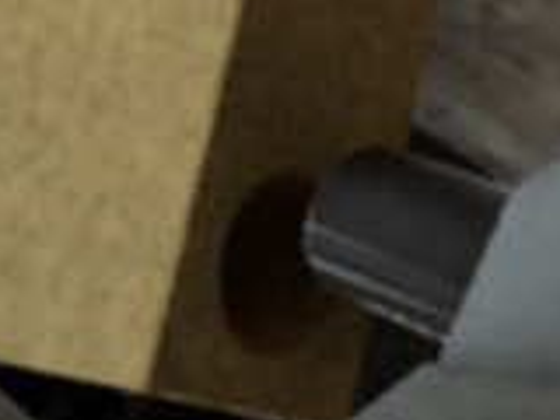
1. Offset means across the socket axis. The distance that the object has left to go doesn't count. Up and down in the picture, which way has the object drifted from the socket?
Up
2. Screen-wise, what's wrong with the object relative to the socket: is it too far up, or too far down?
It's too far up on the screen.
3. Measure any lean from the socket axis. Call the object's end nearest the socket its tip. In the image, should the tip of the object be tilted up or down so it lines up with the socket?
down
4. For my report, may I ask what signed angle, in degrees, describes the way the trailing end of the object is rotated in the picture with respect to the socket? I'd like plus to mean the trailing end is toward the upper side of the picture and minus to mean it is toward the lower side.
-10.4°
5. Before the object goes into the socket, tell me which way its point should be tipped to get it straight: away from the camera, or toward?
Toward
